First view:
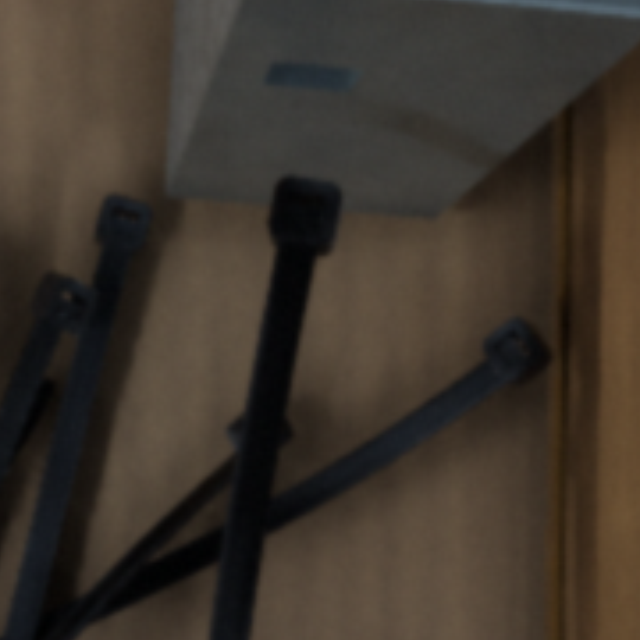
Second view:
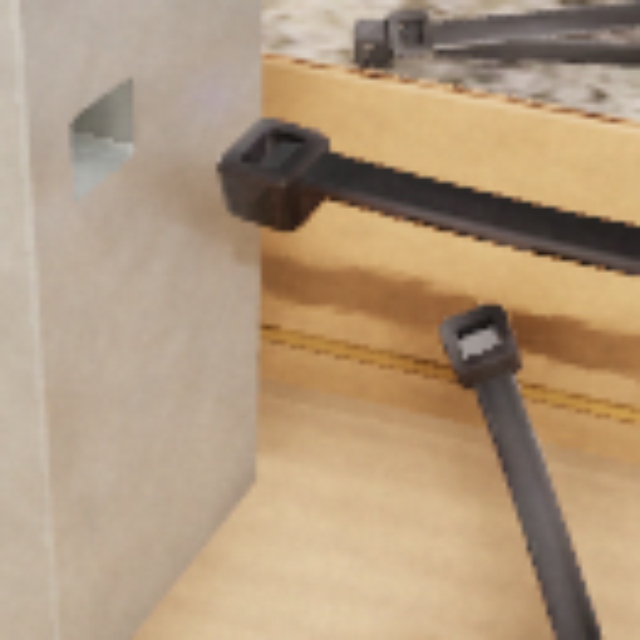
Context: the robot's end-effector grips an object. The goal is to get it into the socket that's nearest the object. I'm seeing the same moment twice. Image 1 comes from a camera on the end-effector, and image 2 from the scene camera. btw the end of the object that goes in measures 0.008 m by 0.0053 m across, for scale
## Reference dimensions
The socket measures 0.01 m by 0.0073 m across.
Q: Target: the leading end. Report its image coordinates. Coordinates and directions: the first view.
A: [309, 181]

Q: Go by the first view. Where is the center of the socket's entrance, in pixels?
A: [312, 77]

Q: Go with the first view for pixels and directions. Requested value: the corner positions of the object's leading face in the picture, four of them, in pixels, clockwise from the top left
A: [275, 171], [341, 172], [342, 190], [278, 190]

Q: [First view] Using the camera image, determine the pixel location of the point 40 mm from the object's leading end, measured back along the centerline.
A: [290, 539]

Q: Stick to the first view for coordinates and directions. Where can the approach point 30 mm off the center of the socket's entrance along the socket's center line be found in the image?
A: [296, 352]

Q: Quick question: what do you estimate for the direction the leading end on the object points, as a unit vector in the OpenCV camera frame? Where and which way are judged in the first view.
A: [0.06, -1.00, 0.05]

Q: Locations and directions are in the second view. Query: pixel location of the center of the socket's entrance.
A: [103, 138]

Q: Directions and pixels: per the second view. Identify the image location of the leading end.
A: [233, 165]

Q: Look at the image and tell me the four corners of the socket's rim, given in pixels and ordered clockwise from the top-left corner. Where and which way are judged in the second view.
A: [69, 119], [133, 73], [135, 154], [73, 204]

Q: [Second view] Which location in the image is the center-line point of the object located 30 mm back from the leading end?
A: [596, 212]

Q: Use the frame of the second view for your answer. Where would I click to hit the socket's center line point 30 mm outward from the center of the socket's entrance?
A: [454, 221]

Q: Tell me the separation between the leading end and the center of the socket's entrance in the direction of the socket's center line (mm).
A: 11.3 mm

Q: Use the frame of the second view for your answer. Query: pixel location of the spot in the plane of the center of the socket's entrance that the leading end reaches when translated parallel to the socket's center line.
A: [105, 135]

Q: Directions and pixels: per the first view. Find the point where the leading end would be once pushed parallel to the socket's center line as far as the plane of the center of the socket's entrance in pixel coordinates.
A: [315, 77]

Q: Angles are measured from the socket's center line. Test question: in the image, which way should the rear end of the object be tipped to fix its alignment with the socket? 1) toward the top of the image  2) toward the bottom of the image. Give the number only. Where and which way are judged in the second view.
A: 2

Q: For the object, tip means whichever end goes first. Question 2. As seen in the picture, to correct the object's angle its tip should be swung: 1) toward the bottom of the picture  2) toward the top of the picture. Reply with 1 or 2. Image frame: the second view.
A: 2

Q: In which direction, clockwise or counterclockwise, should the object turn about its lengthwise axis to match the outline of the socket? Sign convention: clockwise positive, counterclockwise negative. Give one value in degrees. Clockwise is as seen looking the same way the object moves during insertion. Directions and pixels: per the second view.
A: +14

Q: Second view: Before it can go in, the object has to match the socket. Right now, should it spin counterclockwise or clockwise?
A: clockwise

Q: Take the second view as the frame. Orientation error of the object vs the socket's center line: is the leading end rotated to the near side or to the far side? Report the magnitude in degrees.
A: Far side, 4 degrees

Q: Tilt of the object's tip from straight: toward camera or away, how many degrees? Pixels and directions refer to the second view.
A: Away, 4°
